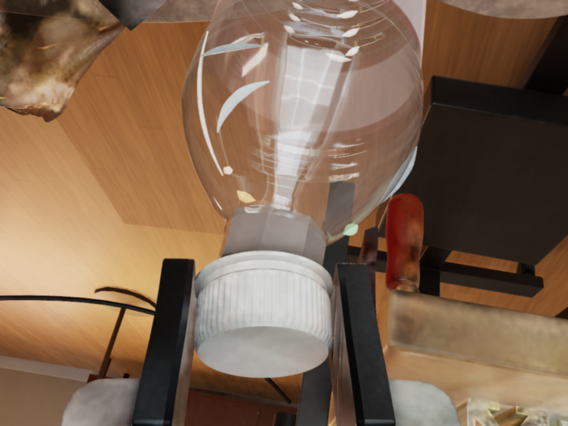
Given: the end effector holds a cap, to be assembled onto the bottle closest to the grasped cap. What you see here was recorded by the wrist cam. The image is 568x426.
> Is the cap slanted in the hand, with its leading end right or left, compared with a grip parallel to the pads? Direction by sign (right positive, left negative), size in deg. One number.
0
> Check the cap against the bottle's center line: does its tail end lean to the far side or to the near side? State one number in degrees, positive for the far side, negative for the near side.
-7
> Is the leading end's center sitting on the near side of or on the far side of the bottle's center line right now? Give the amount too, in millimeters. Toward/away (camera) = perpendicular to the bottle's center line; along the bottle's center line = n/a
2.9 mm to the near side
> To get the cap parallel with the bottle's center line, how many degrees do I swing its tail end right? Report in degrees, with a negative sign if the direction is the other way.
-10
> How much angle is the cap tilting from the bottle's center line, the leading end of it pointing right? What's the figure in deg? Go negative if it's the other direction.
-10
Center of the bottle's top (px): (266, 275)
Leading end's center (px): (263, 287)
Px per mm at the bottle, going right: 4.4
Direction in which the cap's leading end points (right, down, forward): [-0.02, -0.80, 0.59]
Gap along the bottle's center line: 4.1 mm
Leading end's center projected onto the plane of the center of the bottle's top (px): (267, 270)
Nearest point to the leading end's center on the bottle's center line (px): (263, 292)
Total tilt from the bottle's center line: 12°
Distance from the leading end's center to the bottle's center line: 2.9 mm
